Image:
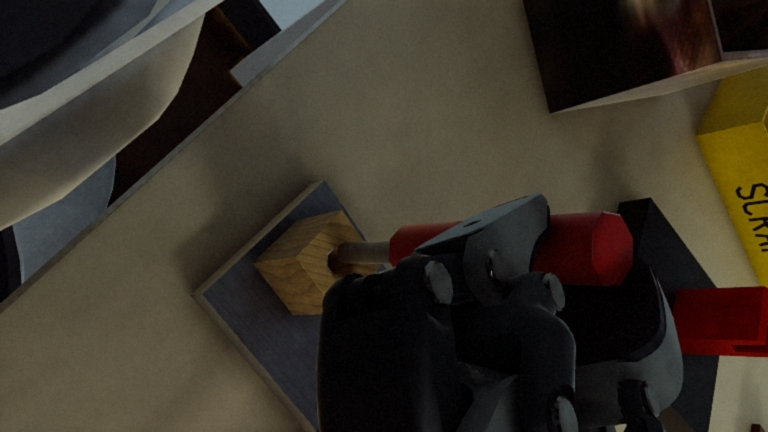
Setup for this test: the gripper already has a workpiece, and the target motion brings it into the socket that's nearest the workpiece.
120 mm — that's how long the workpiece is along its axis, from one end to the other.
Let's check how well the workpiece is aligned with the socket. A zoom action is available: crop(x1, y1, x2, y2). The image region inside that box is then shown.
crop(300, 210, 400, 310)
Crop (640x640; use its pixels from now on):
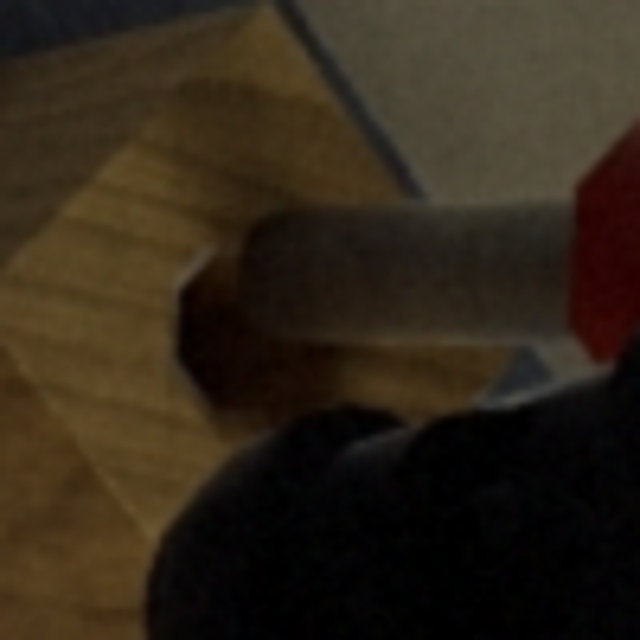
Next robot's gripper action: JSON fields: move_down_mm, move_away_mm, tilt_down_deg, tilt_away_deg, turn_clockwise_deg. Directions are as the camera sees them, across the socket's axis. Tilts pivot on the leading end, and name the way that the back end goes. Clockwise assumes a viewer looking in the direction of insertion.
{"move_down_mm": 3.2, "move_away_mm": -2.1, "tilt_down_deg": -4, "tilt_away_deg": 4, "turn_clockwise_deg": 0}
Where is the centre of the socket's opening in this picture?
(259, 328)
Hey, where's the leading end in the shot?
(289, 273)
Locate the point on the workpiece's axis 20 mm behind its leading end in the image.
(476, 271)
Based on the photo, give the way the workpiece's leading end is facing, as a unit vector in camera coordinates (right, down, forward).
[-0.60, 0.06, 0.80]
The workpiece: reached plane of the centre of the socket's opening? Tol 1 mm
Yes
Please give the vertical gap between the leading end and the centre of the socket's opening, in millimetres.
1.0
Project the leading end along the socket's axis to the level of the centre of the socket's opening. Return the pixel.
(280, 274)
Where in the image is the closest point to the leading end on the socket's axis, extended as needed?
(268, 327)
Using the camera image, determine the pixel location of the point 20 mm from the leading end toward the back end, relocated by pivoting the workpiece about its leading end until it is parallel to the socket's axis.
(491, 245)
